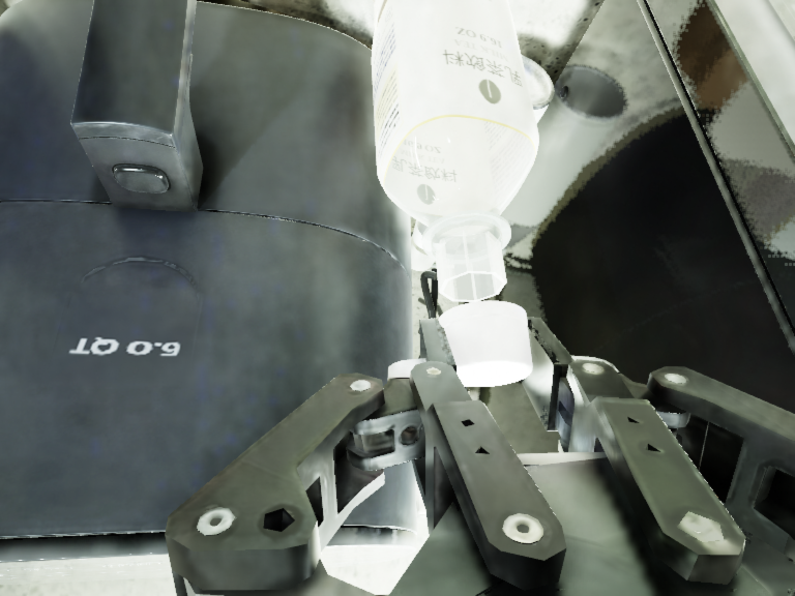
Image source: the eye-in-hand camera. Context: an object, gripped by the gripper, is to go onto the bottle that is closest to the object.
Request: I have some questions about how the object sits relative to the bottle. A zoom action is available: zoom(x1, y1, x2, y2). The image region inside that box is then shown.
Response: zoom(370, 240, 560, 430)
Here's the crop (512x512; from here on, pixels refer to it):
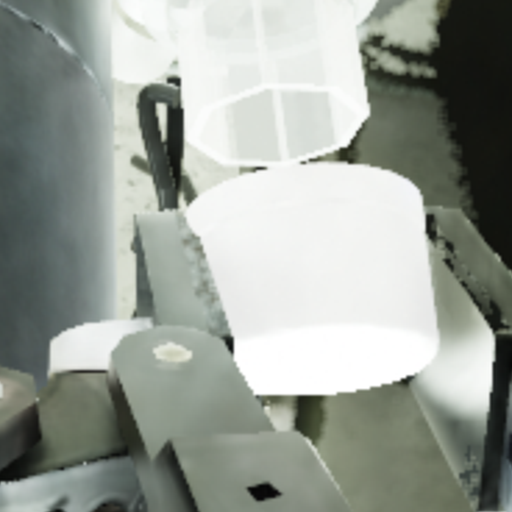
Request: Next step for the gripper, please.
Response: Move the object 1.7 mm left and 2.7 mm to the far side. Then push it straight on.
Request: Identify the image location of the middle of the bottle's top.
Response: (276, 127)
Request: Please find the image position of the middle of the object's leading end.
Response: (301, 211)
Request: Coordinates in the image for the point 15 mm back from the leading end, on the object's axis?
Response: (313, 327)
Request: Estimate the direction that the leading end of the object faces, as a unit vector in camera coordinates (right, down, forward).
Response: [-0.02, -0.90, 0.43]
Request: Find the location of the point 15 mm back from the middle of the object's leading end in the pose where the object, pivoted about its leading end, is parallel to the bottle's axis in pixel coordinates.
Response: (316, 325)
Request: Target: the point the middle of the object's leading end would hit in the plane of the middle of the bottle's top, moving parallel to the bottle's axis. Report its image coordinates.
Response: (288, 116)
